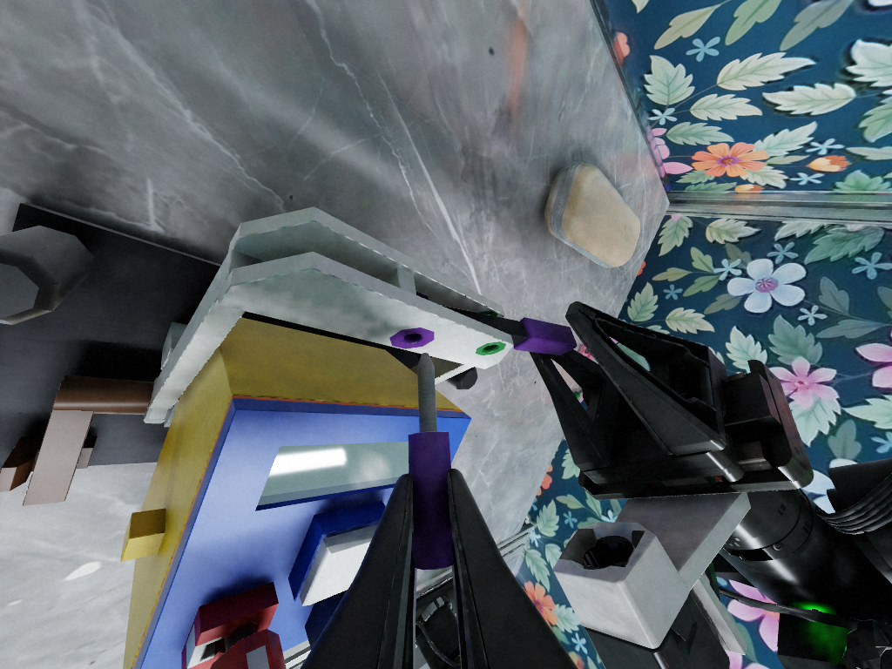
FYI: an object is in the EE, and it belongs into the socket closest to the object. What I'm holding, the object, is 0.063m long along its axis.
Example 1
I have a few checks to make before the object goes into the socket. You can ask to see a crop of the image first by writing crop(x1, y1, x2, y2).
crop(310, 290, 480, 460)
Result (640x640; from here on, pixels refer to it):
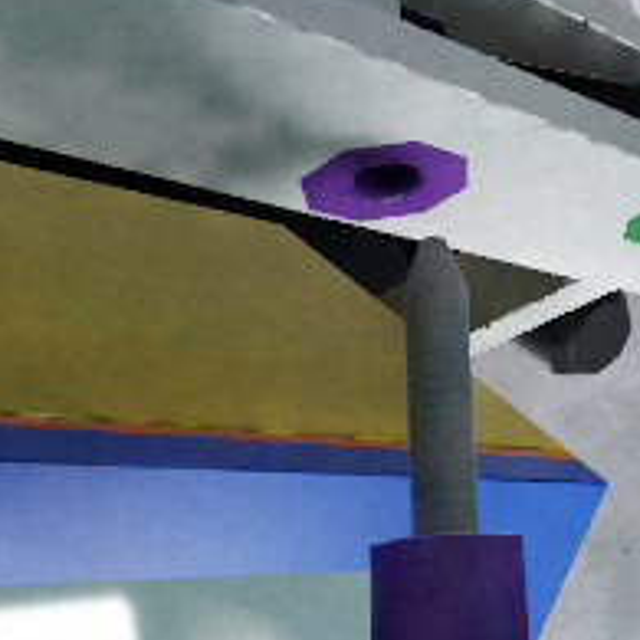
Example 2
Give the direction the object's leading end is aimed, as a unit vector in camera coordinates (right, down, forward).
[-0.07, -0.91, 0.41]
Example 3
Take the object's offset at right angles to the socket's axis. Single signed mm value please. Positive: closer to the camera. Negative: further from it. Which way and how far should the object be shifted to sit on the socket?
-3.9
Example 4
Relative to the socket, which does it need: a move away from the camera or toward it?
away
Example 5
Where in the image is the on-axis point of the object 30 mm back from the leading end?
(447, 563)
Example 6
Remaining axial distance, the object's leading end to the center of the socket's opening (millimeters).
8.6 mm
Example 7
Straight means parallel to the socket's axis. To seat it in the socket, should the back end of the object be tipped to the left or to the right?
right
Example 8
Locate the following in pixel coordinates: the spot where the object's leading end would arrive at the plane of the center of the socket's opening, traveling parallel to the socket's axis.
(421, 161)
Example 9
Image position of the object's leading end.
(433, 239)
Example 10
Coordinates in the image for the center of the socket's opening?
(386, 183)
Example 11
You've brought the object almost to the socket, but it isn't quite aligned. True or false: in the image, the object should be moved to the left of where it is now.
True
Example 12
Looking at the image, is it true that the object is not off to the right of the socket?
No
